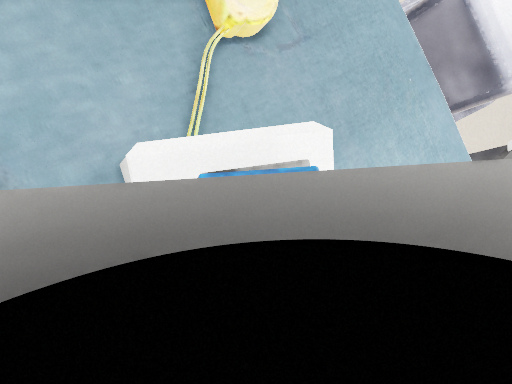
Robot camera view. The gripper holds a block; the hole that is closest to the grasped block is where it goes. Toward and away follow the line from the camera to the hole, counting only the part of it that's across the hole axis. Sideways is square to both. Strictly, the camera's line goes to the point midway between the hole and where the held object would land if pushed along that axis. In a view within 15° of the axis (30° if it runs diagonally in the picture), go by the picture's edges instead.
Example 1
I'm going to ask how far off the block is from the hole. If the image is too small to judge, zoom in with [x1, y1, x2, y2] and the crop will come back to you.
[140, 90, 340, 290]
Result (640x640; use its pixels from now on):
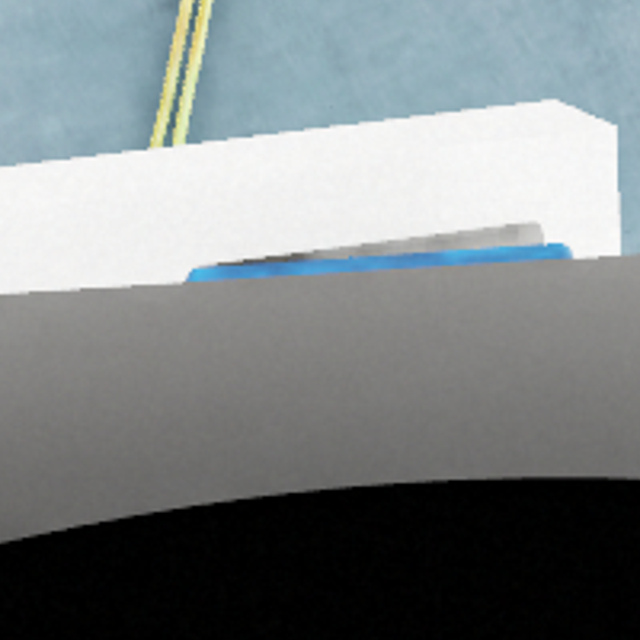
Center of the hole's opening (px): (385, 408)
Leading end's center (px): (391, 418)
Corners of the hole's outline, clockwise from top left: (187, 266), (542, 219), (559, 534), (236, 586)
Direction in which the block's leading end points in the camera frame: [0.00, -0.49, 0.87]
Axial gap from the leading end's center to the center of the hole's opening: 12 mm
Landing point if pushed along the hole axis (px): (380, 392)

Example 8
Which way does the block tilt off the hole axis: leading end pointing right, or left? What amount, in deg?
11.7 degrees right

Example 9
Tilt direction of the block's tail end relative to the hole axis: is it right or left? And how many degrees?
11.7 degrees left

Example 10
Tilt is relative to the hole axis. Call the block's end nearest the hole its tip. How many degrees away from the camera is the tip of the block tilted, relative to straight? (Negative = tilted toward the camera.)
-7.8°

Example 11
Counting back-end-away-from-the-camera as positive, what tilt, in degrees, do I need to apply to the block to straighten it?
-7.8 degrees

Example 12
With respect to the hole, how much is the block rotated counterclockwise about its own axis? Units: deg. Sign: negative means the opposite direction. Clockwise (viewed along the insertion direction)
-0.3

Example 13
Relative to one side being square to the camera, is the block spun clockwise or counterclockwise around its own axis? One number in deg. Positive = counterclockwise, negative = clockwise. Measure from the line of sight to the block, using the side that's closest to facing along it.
3.3

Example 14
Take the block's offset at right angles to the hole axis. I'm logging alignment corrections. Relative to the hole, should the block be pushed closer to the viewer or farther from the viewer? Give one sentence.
It should be pushed farther from the viewer.

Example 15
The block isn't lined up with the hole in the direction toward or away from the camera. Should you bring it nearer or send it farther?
Farther
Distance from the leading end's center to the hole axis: 3 mm
